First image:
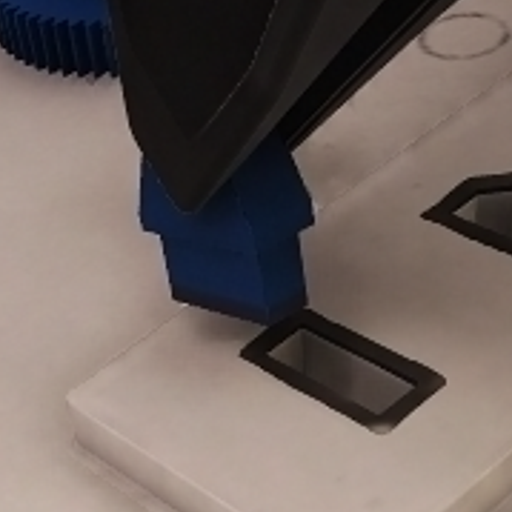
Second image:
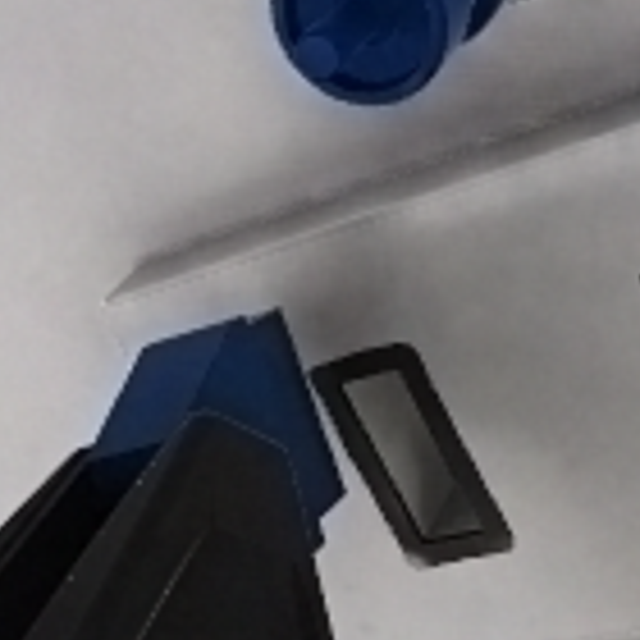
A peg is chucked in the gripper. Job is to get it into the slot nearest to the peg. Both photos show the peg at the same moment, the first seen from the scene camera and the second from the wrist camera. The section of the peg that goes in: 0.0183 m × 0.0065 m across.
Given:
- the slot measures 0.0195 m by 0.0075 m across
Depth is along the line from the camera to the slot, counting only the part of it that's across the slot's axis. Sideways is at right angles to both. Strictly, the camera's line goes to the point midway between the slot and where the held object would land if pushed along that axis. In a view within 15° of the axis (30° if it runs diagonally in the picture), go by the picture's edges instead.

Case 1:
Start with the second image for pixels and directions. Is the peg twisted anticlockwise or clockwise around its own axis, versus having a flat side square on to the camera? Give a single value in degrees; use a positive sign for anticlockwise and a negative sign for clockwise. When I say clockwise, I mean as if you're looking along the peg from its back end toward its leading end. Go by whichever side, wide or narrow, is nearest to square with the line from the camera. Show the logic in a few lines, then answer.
Across its leading end, its midline runs from (249, 316) to (317, 501)
Square to the camera, that would run from (224, 329) to (343, 490)
So it's rolled about 19° clockwise
Answer: -19

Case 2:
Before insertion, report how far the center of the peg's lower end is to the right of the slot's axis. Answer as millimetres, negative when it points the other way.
-12.5

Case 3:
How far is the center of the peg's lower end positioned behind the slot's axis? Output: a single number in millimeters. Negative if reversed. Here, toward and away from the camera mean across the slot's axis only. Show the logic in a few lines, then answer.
The second image: leading end at (283, 410), slot at (411, 460)
The first image: leading end at (238, 302), slot at (338, 366)
Let g be the gap along the axis, d the offset away from the second image's camera, and s the offset to the right in the second image
s ≈ -12.5 mm
In the second image it looks 2.2 mm out along the axis: 0.65 g + 0.76 d + 0.05 s = 2.2
In the first image it looks 8.7 mm out along the axis: 0.76 g - 0.64 d - 0.1 s = 8.7
Solving: g = 7.5 mm, d = -2.7 mm
Answer: -2.7

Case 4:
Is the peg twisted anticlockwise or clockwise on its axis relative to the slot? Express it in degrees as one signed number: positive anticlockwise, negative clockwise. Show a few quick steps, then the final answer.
Across its leading end, its midline runs from (249, 316) to (317, 501)
Matched to the slot, that would run from (247, 317) to (319, 501)
So it's rolled about 2° clockwise
Answer: -2

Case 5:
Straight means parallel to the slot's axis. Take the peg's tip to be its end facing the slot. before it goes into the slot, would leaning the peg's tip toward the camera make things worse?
no

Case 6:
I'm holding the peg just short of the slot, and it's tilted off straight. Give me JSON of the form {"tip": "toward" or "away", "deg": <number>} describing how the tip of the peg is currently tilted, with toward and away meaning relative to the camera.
{"tip": "away", "deg": 14}

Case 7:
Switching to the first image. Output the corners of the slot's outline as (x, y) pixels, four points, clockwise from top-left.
(261, 351), (301, 321), (421, 382), (379, 416)

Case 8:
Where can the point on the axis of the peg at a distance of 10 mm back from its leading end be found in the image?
(224, 223)

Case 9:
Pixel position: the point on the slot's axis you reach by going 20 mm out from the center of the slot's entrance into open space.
(334, 227)

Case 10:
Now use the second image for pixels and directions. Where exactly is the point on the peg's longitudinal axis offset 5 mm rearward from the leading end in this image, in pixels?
(261, 426)

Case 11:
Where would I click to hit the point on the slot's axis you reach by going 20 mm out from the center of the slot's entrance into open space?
(331, 588)

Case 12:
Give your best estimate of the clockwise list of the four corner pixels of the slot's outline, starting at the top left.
(334, 384), (400, 367), (486, 533), (421, 546)

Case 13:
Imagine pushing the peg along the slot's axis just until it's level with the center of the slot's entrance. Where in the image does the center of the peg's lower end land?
(315, 368)

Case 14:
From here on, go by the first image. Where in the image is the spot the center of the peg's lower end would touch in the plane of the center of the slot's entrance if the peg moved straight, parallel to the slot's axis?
(243, 349)

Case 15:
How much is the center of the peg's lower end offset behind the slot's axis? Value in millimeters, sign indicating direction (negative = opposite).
5.2
